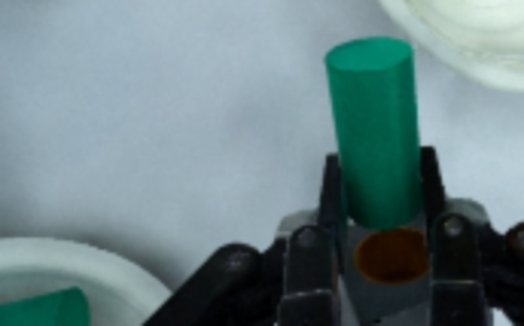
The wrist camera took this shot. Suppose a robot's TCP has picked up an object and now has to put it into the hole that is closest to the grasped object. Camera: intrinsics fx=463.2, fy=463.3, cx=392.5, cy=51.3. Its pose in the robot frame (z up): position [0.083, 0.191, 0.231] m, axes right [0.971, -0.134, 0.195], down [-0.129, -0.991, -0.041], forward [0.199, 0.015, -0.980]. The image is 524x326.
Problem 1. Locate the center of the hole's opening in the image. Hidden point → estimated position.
(395, 253)
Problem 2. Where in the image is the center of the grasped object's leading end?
(384, 202)
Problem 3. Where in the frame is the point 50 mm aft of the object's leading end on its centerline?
(371, 79)
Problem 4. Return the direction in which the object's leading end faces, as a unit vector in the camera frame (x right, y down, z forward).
[0.08, 0.92, 0.37]
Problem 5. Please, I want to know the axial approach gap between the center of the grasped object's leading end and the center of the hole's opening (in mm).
20.0 mm
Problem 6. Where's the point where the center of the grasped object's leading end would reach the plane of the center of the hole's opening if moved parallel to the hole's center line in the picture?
(389, 249)
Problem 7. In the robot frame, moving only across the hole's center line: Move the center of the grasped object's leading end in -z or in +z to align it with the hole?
+z
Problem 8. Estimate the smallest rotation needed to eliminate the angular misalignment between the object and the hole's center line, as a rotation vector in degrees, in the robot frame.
[-7, 1, -2]
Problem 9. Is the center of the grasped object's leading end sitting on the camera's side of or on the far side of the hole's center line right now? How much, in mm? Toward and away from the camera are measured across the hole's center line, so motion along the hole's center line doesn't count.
Far side, 2.5 mm
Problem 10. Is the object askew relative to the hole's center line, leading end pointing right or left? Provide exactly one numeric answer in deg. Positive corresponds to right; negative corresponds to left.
+1
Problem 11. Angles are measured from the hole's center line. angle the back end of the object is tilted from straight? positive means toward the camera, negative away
+7°
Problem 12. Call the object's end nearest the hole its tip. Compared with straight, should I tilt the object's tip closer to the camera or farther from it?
Closer to the camera.
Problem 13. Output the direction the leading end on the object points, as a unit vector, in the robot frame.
[0.03, -0.92, -0.39]
